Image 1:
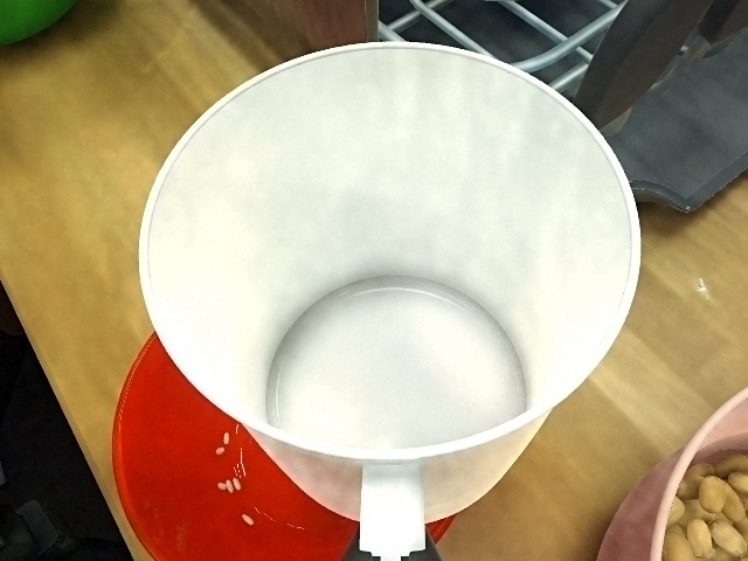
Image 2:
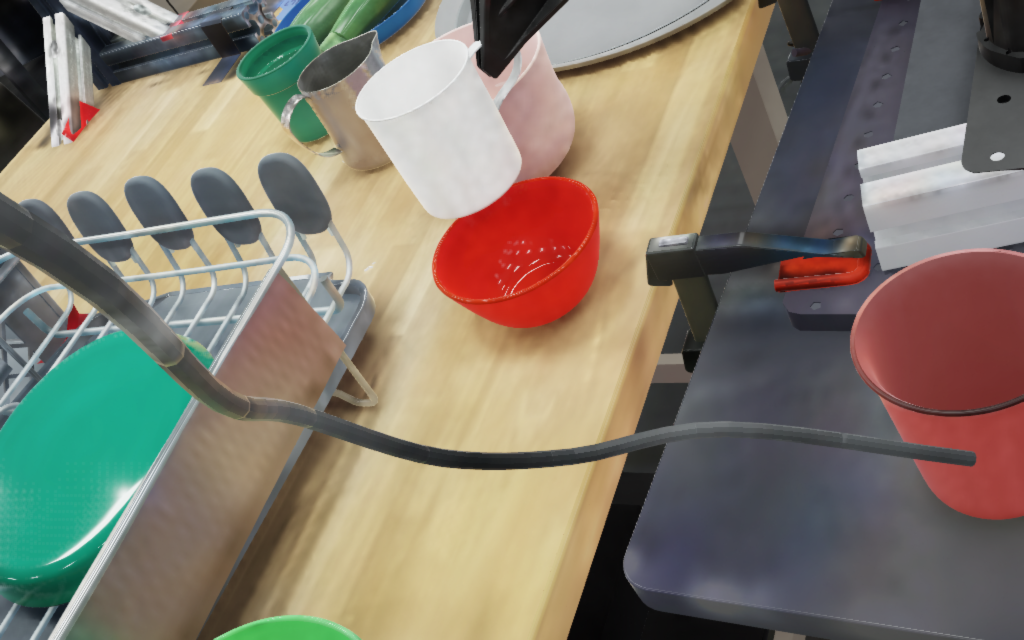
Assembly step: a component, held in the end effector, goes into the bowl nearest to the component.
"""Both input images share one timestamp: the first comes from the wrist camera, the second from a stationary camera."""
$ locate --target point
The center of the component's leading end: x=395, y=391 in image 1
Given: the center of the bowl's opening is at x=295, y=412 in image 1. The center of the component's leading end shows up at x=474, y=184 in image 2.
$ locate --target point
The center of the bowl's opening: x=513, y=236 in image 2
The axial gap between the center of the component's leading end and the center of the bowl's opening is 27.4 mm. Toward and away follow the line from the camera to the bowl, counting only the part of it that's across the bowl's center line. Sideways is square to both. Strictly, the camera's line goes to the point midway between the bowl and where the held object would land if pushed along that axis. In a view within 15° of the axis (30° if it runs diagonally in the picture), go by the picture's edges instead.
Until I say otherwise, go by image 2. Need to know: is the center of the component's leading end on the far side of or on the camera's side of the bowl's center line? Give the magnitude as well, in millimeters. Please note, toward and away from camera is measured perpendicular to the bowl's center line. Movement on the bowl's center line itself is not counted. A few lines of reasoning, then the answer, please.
Image 2: bottom at x=474, y=184, bowl at x=513, y=236
Image 1: bottom at x=395, y=391, bowl at x=295, y=412
Let g be the gap along the axis, d the offset away from image 2's camera, and s the offset to the right in image 2
s ≈ -4.6 mm
In image 2 it looks 40.1 mm out along the axis: 0.82 g + 0.57 d = 40.1
In image 1 it looks -8.8 mm out along the axis: 0.35 g - 0.68 d - 0.64 s = -8.8
Solving: g = 27.2 mm, d = 31.3 mm
Final answer: Far side, 31.3 mm
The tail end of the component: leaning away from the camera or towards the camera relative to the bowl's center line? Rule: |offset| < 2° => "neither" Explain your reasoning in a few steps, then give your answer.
If it were straight, the component would be seen about 59° from end-on
It's seen about 60° from end-on
Its tail end leans 60 - 59 = 1° away from the camera, so its bottom points towards the camera
Final answer: neither
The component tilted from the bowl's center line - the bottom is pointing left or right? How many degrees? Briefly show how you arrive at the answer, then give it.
Bottom at x=474, y=184
50 mm back along its center line: x=435, y=120
If it were straight, that would be at x=436, y=120
The difference has a component of 0.7 px left
At about 1.71 px/mm, that's 0.7 / 1.71 = 0.4 mm
Its tail end leans asin(0.4 / 50) = 0° that way
Final answer: 0°
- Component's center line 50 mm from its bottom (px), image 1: x=390, y=303
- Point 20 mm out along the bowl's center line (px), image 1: x=282, y=390
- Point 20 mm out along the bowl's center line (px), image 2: x=499, y=212
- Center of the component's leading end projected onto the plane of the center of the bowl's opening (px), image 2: x=493, y=216
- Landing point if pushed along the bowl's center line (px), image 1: x=398, y=421
